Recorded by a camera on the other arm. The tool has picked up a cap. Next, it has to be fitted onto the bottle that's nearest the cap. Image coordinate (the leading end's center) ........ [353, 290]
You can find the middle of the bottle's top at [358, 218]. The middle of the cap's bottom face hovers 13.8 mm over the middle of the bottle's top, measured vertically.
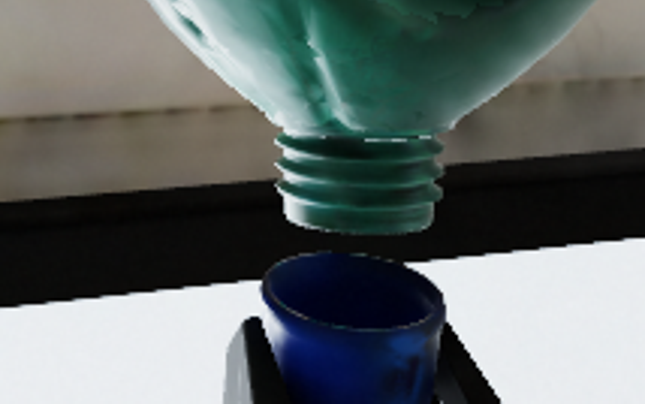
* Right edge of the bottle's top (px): [433, 222]
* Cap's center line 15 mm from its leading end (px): [347, 366]
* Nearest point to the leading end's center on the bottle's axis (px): [357, 294]
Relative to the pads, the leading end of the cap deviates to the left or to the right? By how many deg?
Right, 0.4 degrees
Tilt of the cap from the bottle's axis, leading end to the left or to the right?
Right
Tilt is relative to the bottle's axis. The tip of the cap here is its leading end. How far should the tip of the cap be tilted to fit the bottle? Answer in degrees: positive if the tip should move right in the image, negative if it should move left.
-3.2°
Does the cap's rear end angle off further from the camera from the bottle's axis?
Yes
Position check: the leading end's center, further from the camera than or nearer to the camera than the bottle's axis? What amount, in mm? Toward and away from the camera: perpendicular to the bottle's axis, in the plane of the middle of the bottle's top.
Can't tell exactly from this view: probably between 4 mm nearer and 8 mm further. I'd look again from closer, or from another side.
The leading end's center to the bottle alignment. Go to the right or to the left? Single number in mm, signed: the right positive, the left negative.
+1
